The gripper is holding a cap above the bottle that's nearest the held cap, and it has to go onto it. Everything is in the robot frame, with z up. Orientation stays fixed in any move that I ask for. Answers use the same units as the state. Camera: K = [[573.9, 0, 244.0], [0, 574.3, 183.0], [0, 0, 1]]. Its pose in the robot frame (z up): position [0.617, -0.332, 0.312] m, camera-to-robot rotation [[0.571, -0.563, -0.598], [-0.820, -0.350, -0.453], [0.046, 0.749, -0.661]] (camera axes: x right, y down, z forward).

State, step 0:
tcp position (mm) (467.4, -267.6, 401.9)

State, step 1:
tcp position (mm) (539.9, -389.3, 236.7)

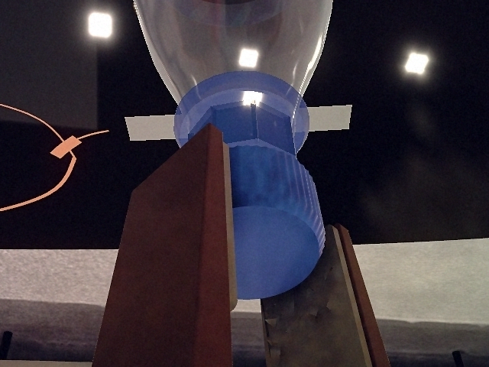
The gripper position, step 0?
(467.4, -267.6, 401.9)
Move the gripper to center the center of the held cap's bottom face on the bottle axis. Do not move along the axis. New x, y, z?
(542.2, -387.6, 236.7)
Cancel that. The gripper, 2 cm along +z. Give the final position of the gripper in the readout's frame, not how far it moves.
(539.9, -389.3, 256.7)
